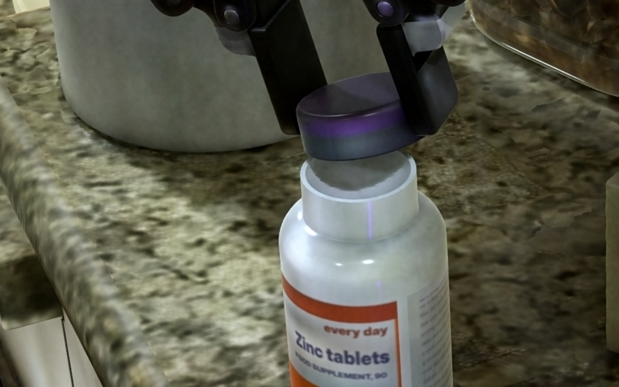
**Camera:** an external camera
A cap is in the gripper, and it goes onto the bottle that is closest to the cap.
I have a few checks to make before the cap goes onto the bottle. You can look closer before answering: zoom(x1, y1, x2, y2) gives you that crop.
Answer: zoom(250, 30, 500, 280)
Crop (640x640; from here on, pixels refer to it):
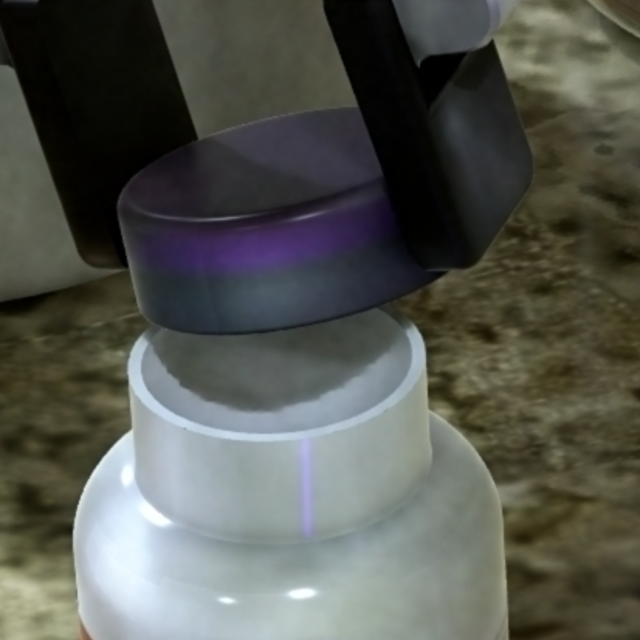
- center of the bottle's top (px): [276, 359]
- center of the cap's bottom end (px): [307, 273]
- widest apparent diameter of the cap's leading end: 344 px
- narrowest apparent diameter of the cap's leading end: 104 px
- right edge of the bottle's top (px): [427, 350]
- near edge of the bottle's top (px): [281, 441]
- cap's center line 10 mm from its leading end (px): [289, 191]
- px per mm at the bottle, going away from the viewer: 4.7
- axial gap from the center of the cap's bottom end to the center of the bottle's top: 6 mm
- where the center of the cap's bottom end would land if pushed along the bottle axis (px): [310, 316]
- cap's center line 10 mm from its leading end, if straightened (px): [302, 198]
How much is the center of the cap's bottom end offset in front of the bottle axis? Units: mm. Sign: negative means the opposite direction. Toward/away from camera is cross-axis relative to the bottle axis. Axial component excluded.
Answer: -9
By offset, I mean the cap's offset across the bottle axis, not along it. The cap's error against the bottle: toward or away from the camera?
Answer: Away
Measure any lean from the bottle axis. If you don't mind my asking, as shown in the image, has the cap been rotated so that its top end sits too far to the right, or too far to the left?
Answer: Its top end sits 8° too far to the left.
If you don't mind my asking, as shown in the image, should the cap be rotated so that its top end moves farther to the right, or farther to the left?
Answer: Its top end should move 8° farther to the right.
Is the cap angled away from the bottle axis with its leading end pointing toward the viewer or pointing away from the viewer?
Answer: toward
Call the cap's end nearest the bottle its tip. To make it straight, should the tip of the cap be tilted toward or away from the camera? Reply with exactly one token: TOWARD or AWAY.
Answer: AWAY
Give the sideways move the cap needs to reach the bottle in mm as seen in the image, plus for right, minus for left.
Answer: -4 mm
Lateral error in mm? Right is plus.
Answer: 4 mm
